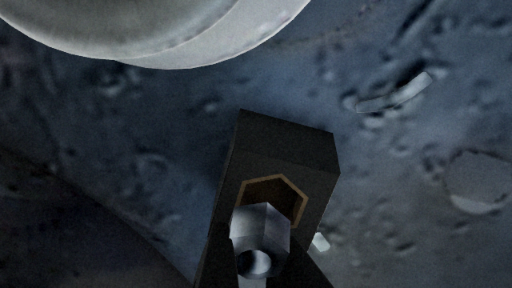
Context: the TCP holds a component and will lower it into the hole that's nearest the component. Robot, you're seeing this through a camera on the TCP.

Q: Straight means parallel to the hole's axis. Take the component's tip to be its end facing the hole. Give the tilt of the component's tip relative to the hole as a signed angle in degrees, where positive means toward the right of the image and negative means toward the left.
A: +2°
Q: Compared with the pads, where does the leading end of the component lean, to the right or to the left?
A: Right
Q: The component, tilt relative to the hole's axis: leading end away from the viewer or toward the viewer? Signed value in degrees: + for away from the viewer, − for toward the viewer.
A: -6
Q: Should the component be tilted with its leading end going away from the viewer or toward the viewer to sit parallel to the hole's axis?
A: Away
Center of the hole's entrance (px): (270, 204)
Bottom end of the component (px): (258, 225)
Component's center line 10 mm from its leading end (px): (255, 254)
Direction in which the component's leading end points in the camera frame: [0.08, -0.57, 0.82]
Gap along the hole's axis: 9 mm
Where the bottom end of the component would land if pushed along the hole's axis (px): (259, 205)
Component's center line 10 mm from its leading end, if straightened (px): (256, 251)
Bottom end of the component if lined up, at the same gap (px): (269, 225)
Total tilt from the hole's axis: 7 degrees
